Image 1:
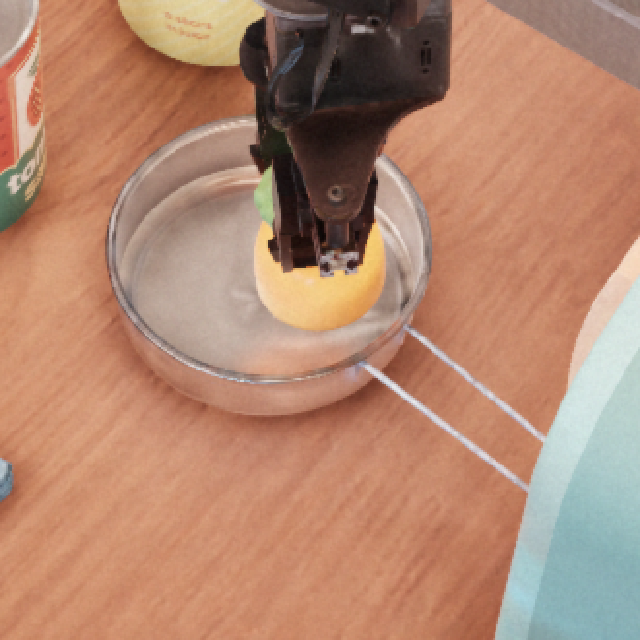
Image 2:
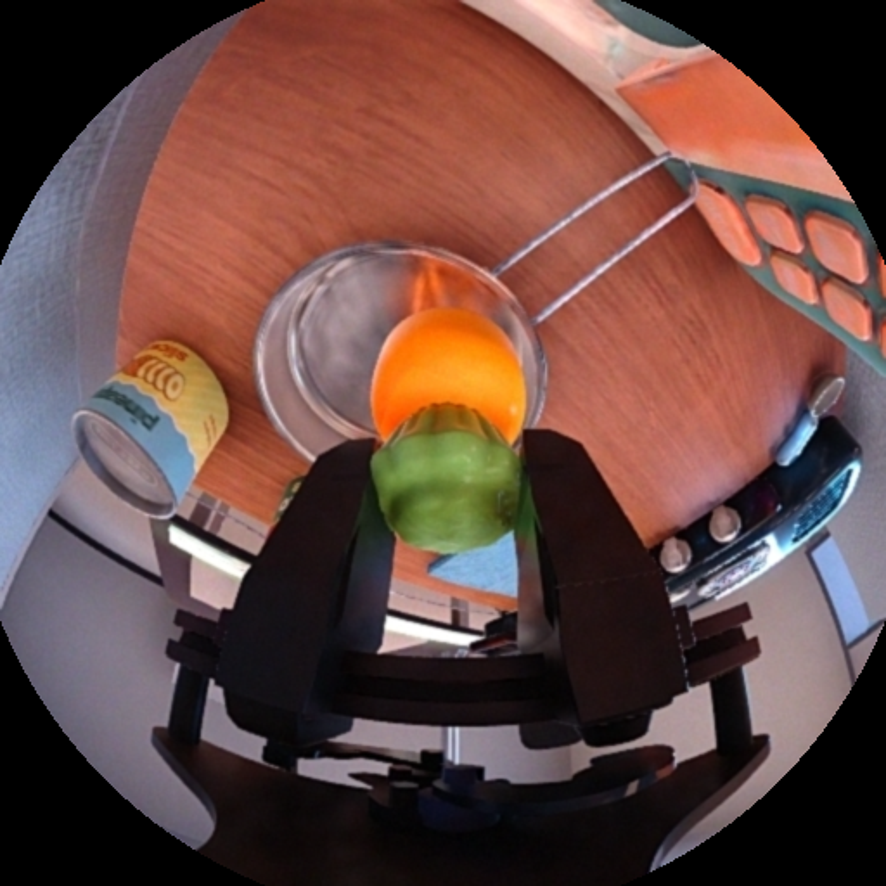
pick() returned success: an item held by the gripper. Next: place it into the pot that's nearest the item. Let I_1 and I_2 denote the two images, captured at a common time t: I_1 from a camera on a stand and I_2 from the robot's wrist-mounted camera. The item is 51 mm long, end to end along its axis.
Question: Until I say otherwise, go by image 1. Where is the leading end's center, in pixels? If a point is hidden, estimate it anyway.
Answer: [320, 279]

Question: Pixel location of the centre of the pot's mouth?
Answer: [270, 243]

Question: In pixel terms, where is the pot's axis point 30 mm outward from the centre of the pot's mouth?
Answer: [273, 184]

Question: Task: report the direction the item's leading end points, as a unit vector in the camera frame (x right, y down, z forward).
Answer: [-0.02, 0.60, 0.80]

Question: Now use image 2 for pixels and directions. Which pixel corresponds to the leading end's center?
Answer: [449, 367]

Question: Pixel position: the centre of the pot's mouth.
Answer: [393, 397]

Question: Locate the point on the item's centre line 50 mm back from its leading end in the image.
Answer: [446, 531]

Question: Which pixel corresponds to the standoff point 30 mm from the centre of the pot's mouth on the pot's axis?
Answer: [378, 465]

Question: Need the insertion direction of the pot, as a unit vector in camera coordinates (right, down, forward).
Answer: [0.01, -0.67, 0.74]

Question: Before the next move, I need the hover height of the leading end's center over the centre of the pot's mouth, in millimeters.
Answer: 5.8 mm

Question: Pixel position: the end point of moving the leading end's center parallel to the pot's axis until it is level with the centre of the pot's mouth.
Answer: [448, 358]

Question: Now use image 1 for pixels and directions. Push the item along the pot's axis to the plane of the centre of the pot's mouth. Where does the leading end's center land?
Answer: [320, 290]

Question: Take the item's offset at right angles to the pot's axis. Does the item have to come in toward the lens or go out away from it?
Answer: out

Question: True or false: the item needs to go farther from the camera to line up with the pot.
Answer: True

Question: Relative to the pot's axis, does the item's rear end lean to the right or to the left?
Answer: Left

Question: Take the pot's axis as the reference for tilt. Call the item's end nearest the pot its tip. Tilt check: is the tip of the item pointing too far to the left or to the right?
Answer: right
